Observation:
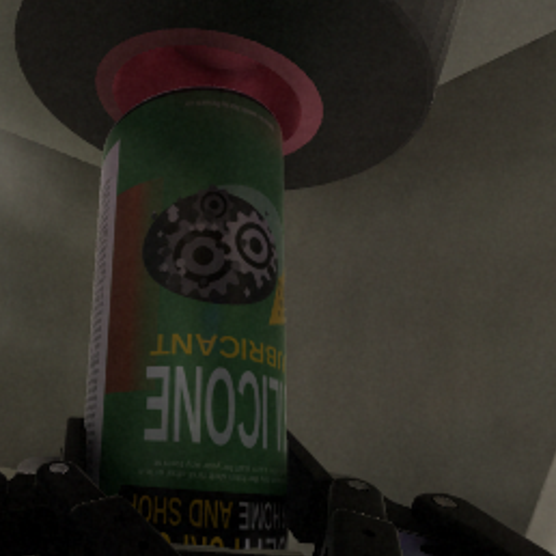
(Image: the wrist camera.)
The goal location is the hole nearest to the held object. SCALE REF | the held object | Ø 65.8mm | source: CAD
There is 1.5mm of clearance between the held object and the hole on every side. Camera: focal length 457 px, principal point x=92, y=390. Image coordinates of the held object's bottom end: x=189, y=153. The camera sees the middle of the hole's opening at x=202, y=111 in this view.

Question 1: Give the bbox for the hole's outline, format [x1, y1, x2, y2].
[112, 45, 300, 156]
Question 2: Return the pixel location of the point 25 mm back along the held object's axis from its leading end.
x=187, y=213
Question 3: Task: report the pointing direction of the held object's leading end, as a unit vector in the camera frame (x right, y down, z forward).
[0.06, -0.98, 0.18]
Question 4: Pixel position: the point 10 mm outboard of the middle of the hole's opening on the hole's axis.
x=195, y=138
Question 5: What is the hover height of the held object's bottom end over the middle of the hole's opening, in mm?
13.8
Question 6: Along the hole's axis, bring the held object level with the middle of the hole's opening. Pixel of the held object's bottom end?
x=199, y=116
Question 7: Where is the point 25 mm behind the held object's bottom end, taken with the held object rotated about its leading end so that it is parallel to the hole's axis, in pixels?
x=171, y=218
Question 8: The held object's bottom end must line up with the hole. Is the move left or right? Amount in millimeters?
0.8 mm right
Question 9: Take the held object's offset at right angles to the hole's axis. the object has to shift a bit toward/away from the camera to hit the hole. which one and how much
toward, 4.0 mm
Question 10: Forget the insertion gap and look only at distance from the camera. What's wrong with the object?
Too far from the camera.
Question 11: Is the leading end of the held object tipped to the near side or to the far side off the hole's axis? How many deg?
15.3° to the far side
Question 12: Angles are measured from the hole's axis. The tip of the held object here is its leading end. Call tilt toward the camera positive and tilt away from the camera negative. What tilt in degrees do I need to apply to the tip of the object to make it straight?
+15.3°
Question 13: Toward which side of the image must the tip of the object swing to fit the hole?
Right
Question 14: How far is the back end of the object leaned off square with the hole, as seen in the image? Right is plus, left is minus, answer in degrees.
12.0°
